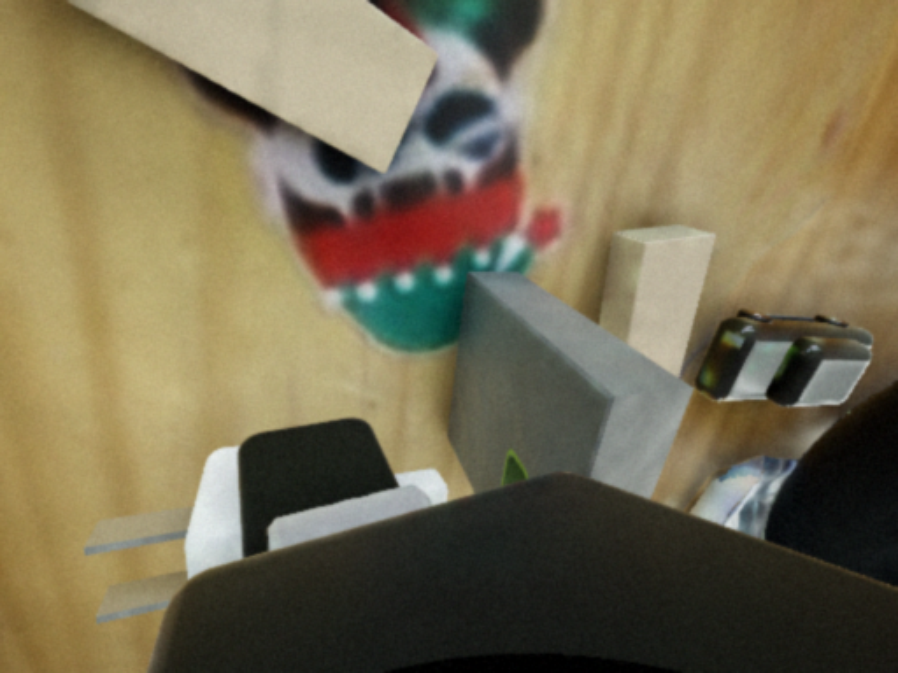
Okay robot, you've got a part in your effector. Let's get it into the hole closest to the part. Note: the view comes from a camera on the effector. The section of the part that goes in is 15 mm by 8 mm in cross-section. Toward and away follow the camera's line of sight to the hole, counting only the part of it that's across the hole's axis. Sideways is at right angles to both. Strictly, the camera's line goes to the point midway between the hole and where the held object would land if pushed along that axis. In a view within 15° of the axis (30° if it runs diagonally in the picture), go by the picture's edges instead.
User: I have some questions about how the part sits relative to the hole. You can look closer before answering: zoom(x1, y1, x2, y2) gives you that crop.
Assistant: zoom(140, 190, 590, 640)
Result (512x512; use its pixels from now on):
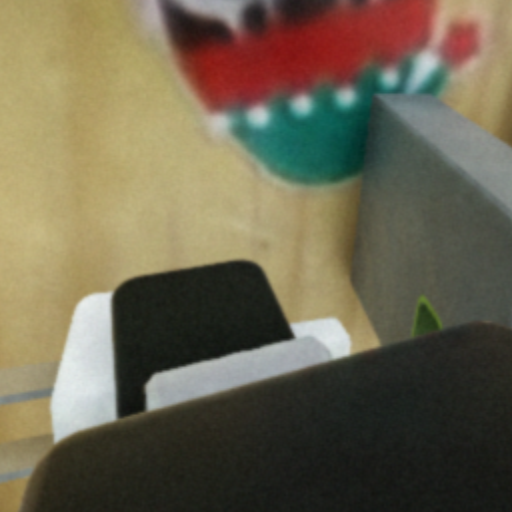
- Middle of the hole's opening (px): (424, 344)
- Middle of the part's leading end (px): (343, 360)
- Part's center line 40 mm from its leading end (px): (92, 408)
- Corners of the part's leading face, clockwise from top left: (338, 312), (354, 337), (348, 410), (333, 381)
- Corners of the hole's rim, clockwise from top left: (420, 296), (442, 329), (427, 392), (408, 357)
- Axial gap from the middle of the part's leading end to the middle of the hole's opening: 17.3 mm
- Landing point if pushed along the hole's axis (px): (429, 345)

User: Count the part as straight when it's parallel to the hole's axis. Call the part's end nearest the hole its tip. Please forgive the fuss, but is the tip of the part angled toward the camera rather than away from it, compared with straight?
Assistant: No

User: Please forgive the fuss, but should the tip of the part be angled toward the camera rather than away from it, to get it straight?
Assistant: Yes

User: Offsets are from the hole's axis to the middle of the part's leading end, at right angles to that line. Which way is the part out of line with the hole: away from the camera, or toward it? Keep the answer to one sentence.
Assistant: It is out of line toward the camera.

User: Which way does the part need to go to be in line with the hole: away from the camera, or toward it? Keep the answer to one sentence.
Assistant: It needs to go away from the camera.

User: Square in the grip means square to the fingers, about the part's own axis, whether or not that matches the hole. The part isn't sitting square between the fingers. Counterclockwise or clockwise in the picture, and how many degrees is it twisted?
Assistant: Counterclockwise, 9.6°

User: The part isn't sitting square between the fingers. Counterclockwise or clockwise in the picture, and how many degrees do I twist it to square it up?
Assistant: Clockwise, 9.6°

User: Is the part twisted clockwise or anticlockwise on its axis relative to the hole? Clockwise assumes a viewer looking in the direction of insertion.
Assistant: Anticlockwise

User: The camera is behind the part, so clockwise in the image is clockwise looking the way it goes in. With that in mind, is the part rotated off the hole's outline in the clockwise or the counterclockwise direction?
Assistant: It's rotated off in the counterclockwise direction.
